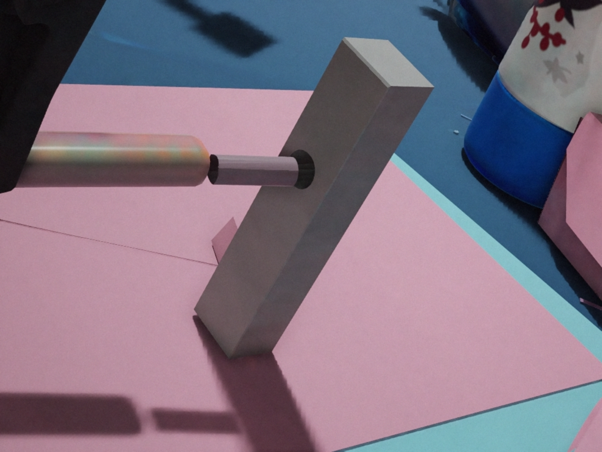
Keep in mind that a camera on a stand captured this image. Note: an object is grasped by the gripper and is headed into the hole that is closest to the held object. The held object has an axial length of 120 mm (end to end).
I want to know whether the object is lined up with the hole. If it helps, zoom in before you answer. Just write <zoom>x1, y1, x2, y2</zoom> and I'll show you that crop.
<zoom>190, 120, 350, 280</zoom>
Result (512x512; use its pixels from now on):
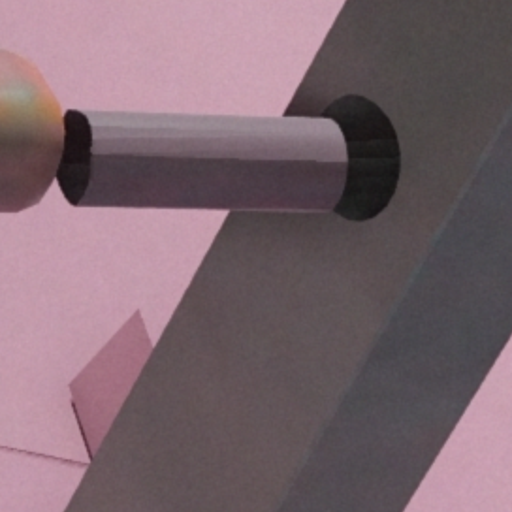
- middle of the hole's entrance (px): (355, 158)
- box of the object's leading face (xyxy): [303, 118, 350, 212]
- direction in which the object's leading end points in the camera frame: [0.86, -0.02, 0.50]
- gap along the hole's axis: 4 mm
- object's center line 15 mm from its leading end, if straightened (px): (207, 170)
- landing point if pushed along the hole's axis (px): (357, 163)
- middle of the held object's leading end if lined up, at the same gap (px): (324, 159)
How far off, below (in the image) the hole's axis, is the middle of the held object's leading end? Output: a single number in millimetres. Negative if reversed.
1
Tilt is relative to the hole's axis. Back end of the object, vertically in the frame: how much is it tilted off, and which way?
2°, up
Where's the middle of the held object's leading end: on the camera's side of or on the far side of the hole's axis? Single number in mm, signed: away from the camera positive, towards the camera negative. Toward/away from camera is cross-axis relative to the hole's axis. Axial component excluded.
0
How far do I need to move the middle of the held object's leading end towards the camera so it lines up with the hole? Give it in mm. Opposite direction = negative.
0
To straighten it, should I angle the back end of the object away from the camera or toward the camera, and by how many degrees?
Toward the camera, 14 degrees
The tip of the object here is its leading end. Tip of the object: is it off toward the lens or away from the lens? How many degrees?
Toward the lens, 14°
